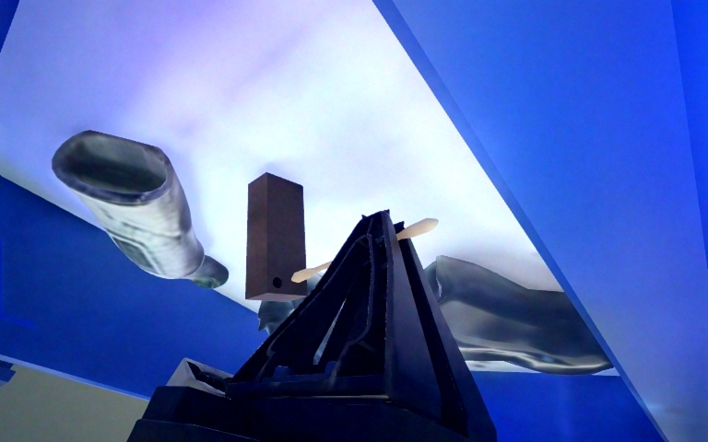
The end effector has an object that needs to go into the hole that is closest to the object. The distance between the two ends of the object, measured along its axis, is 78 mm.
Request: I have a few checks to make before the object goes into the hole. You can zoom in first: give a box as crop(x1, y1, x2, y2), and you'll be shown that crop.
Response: crop(250, 230, 350, 330)
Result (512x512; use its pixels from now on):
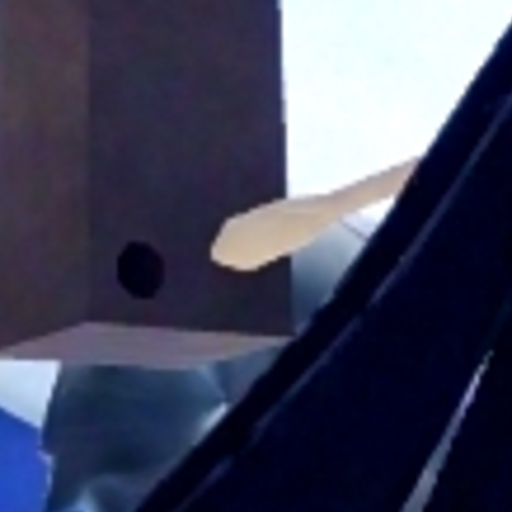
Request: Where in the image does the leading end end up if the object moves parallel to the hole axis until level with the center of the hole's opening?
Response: (126, 282)
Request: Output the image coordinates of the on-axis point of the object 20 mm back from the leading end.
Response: (366, 192)
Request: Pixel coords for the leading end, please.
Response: (217, 253)
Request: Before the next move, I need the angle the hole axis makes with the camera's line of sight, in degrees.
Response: 38 degrees
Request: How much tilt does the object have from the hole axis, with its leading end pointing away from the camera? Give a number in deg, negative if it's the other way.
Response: -2
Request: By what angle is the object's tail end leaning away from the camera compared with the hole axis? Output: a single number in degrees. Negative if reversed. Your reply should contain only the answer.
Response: 2
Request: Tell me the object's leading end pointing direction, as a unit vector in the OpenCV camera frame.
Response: [-0.75, 0.36, 0.56]
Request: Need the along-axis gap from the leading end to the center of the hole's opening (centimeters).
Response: 1.41 cm
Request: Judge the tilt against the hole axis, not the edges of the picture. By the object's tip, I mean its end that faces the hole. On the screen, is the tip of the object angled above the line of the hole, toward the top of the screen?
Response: No
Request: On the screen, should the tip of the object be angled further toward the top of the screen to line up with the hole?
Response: Yes
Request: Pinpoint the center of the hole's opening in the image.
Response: (140, 270)
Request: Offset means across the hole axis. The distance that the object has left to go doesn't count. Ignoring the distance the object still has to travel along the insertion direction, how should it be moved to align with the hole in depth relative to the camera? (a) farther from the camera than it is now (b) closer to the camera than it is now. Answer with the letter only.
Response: a
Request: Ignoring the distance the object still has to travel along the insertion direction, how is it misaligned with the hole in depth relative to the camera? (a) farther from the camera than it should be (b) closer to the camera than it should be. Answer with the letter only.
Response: b
